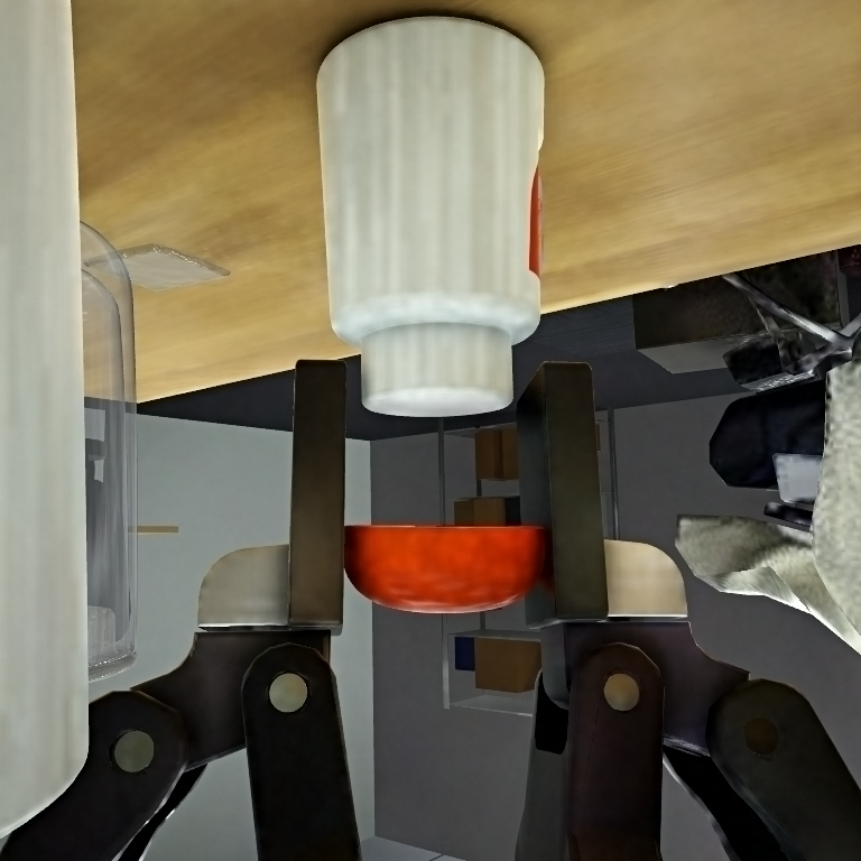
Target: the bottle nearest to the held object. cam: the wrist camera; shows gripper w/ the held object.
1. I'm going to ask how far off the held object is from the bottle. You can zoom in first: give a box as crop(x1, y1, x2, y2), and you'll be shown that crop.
crop(300, 310, 600, 610)
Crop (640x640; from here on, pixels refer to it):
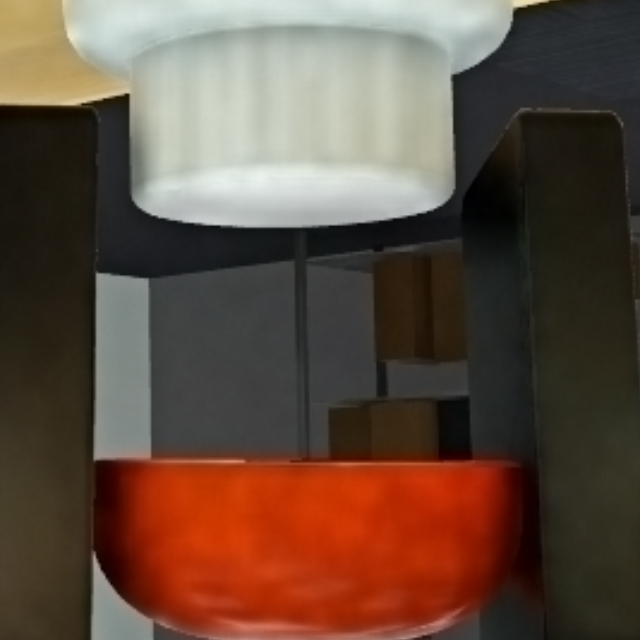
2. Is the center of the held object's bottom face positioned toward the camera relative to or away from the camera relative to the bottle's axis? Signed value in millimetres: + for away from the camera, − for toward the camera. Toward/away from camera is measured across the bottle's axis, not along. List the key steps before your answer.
Leading end at [305, 460], bottle at [293, 205]
Gap along the axis ≈ 17.2 mm
Pushed straight on, it lands at [299, 211]
Its miss has a component of 6.5 px away from the camera
Scale that way ≈ 2.32 px/mm
Offset = 6.5 / 2.32 = 2.8 mm
Answer: 2.8
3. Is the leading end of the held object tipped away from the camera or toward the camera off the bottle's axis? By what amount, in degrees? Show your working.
If it were straight, the held object would be seen about 89° from end-on
It's seen about 90° from end-on
Its back end leans 90 - 89 = 1° away from the camera, so its leading end points toward the camera
Answer: Toward, 1°
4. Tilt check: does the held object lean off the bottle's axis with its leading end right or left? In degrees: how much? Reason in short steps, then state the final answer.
Leading end at [305, 460]
10 mm back along its center line: [305, 609]
If it were straight, that would be at [309, 609]
The difference has a component of 3.9 px left
At about 14.79 px/mm, that's 3.9 / 14.79 = 0.3 mm
Its back end leans asin(0.3 / 10) = 2° that way, so its leading end points right
Answer: Right, 2°
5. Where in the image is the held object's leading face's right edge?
[524, 461]
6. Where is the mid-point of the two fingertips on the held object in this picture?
[293, 168]
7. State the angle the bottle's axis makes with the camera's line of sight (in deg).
81°
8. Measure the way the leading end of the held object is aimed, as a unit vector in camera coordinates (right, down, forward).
[0.00, -0.99, 0.10]
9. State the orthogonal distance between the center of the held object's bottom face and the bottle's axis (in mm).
2.8 mm
